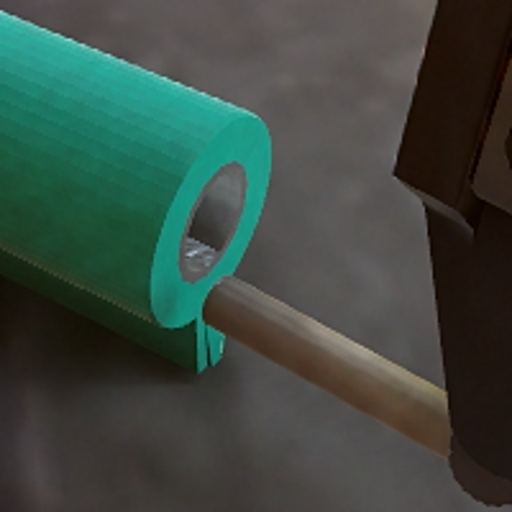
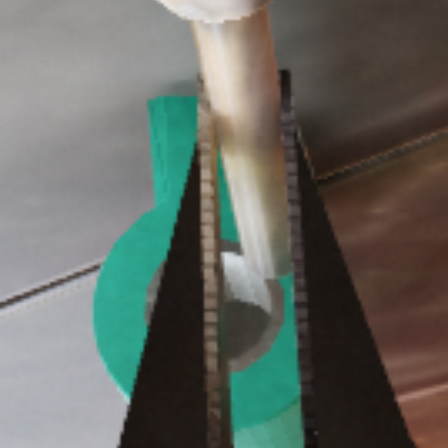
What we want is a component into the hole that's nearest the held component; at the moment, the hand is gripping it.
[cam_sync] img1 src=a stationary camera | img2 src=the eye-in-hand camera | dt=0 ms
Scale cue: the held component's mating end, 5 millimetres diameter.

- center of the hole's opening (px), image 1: (213, 222)
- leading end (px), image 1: (214, 297)
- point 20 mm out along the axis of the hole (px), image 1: (410, 310)
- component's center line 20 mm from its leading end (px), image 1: (412, 407)
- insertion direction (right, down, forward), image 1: [-0.82, -0.33, 0.46]
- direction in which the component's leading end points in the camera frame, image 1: [-0.81, -0.39, 0.45]
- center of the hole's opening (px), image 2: (214, 306)
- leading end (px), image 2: (273, 253)
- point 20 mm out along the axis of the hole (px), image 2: (182, 232)
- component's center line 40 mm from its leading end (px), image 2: (231, 30)
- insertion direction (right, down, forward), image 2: [0.19, 0.41, 0.89]
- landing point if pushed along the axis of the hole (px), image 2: (277, 266)
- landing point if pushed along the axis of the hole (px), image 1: (179, 280)
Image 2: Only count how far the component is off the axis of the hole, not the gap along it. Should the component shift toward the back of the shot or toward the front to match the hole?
Toward the front
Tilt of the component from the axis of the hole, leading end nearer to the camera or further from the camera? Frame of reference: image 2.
nearer
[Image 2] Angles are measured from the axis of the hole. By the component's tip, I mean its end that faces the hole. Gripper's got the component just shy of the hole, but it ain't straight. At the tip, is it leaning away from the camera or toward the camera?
Toward
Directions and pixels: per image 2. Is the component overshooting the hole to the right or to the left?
right
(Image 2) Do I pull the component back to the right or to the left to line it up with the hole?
left
